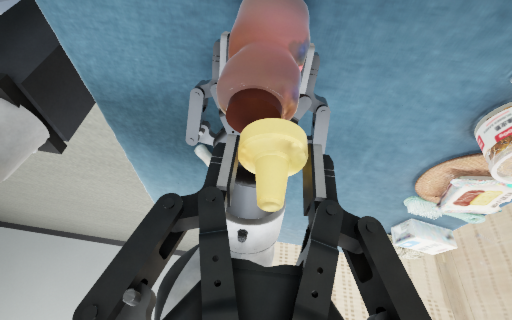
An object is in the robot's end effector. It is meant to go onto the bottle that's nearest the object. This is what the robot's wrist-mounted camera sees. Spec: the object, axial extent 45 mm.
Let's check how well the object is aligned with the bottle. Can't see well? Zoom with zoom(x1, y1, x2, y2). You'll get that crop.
zoom(160, 50, 350, 240)
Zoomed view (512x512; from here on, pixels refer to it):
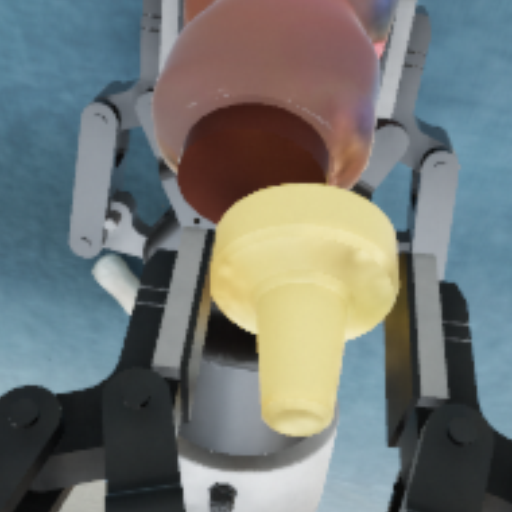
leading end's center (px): (305, 247)
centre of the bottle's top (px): (251, 187)
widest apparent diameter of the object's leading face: 182 px
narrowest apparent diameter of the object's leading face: 117 px
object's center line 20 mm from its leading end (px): (300, 319)
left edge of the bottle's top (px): (176, 175)
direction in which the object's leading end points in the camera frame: [0.08, -0.81, 0.58]
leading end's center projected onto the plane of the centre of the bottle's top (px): (311, 200)
